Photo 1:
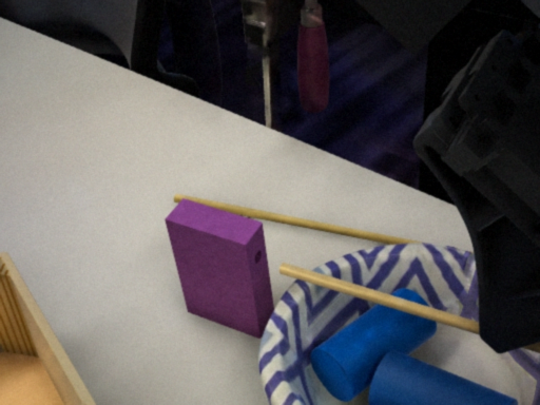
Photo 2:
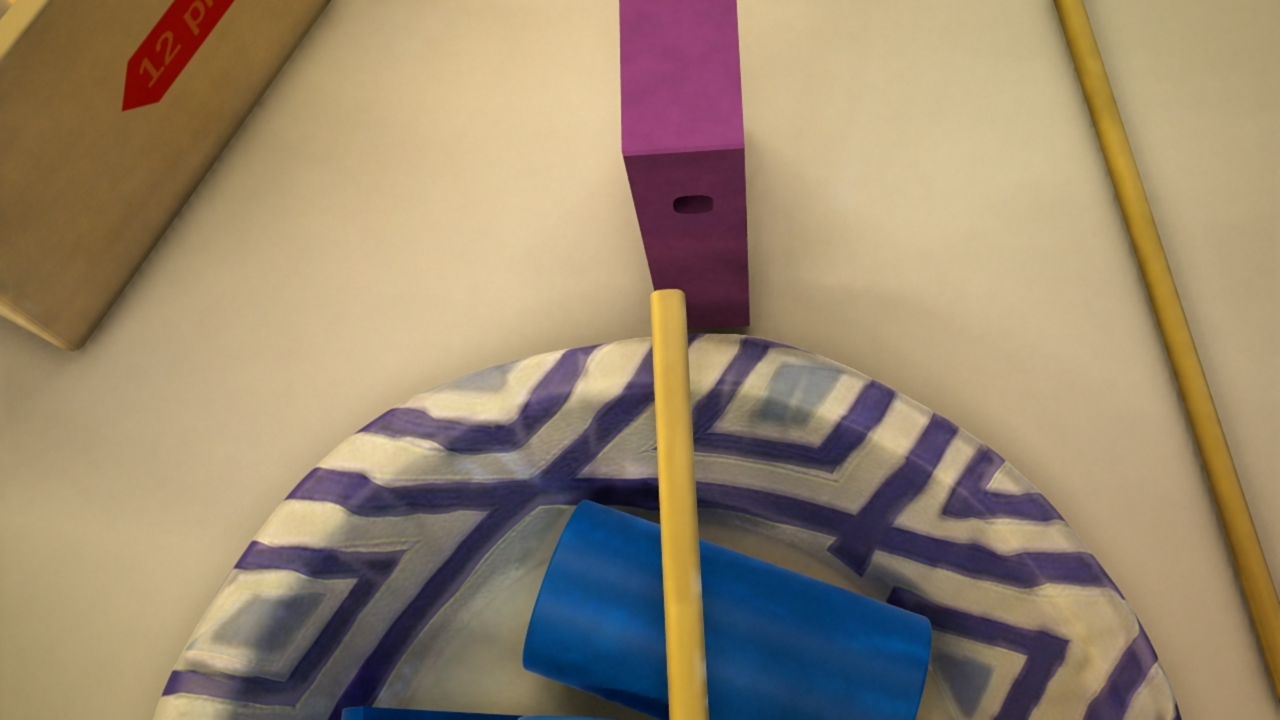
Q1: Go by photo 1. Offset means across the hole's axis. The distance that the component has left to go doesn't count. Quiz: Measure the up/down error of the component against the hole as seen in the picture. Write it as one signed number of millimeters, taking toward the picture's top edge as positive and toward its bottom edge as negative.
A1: -1.5 mm

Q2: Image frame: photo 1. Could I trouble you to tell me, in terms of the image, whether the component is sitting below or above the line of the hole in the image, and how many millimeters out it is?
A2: Below, 1.5 mm

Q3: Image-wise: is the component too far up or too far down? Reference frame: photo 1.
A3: Too far down

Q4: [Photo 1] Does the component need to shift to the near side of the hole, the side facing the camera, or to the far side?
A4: far
